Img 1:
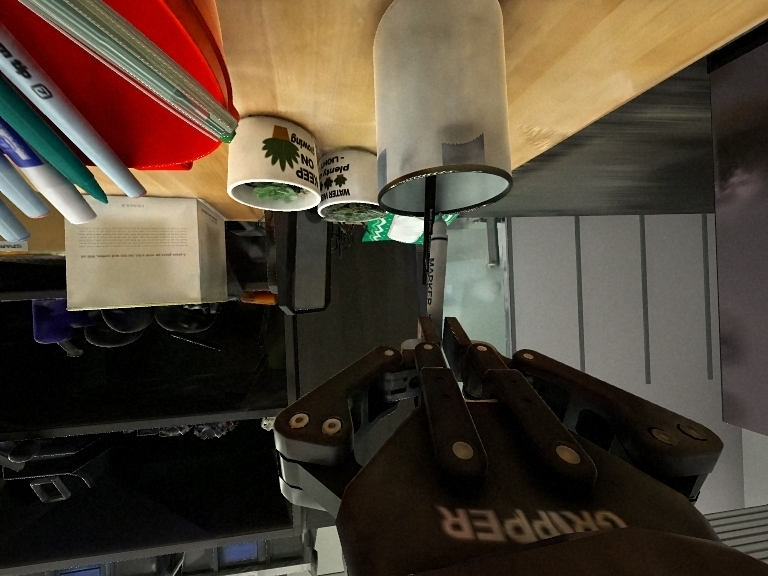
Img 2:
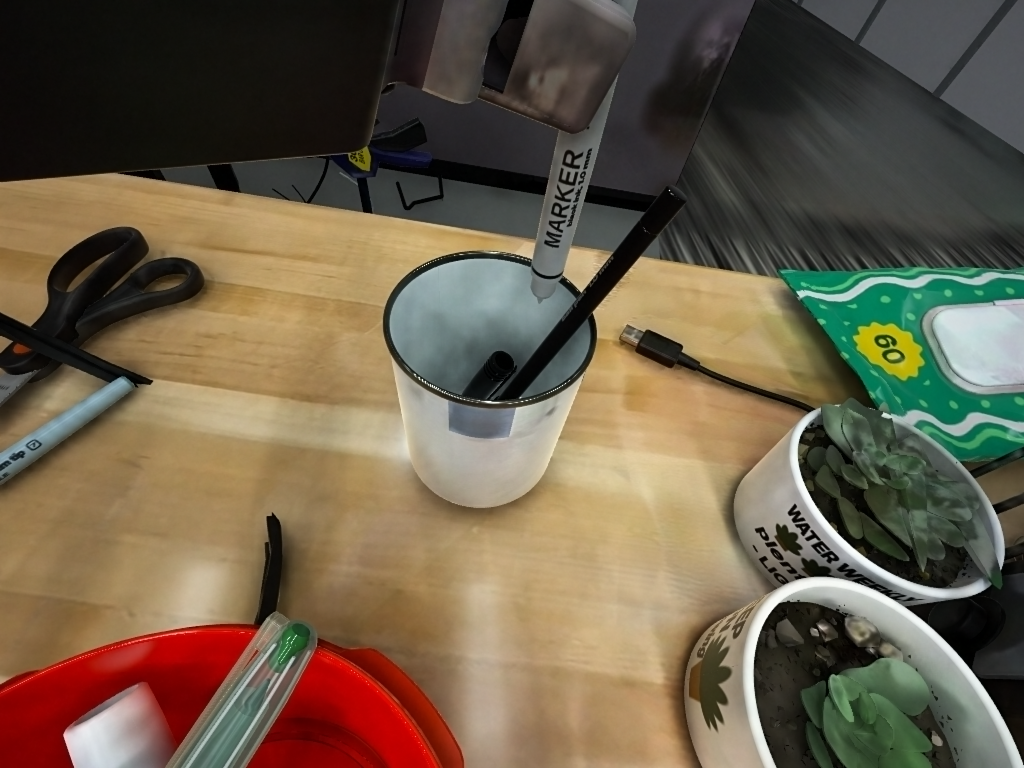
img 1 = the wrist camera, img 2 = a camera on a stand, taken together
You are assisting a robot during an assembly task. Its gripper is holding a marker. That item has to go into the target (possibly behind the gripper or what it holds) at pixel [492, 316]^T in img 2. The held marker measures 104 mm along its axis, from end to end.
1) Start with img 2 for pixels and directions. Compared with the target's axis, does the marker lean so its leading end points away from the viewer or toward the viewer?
Away
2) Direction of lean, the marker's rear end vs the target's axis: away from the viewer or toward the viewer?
Toward
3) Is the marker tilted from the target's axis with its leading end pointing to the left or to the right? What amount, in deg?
1° left
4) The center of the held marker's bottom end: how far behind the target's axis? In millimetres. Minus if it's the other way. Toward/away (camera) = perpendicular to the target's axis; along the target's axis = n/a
7.3
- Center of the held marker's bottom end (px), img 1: [440, 212]
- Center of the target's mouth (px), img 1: [441, 199]
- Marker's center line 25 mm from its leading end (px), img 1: [438, 251]
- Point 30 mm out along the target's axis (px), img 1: [444, 251]
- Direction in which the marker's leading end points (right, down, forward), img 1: [0.05, -1.00, 0.02]
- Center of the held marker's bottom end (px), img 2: [539, 302]
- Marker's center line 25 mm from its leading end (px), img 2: [552, 248]
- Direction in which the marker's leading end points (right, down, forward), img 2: [-0.11, 0.51, 0.85]
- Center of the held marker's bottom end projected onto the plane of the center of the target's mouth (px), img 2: [538, 308]
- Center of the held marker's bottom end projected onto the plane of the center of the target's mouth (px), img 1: [440, 208]
